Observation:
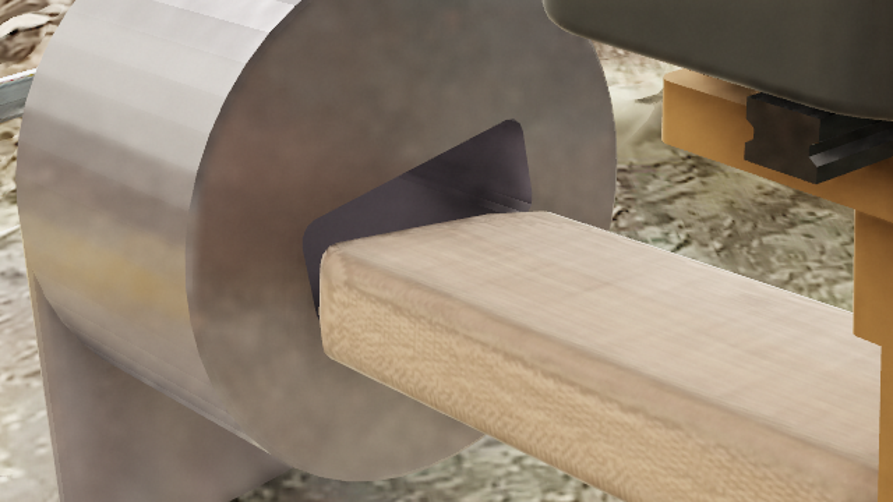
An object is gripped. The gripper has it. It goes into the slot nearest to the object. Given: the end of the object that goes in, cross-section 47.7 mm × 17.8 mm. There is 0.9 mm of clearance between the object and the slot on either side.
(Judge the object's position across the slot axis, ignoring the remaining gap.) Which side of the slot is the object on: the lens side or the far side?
the lens side

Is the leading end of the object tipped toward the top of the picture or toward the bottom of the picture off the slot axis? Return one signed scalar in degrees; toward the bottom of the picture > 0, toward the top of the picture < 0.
+1

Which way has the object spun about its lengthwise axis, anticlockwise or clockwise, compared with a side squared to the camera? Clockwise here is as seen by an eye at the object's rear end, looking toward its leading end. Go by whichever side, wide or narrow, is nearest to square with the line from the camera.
anticlockwise

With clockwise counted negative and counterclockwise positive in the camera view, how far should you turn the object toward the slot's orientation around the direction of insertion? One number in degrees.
+16°

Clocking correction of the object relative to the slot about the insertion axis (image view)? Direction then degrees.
CCW 16 deg

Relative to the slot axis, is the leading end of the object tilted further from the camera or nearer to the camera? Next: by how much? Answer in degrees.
further, 1 degree

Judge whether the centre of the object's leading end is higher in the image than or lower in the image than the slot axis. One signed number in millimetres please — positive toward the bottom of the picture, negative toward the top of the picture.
+8

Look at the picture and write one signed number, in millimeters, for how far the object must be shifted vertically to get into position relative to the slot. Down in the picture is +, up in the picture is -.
-8 mm

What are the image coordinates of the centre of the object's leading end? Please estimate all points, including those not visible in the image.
[412, 269]

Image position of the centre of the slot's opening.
[423, 220]

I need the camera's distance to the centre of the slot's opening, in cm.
31.5 cm

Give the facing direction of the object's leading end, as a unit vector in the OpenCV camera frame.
[-0.63, -0.23, 0.74]

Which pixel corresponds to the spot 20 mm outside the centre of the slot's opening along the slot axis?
[501, 248]

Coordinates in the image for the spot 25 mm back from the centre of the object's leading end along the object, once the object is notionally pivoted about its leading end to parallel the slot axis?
[514, 310]

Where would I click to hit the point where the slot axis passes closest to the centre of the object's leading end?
[461, 234]

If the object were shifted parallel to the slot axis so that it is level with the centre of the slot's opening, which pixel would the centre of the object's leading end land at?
[374, 254]
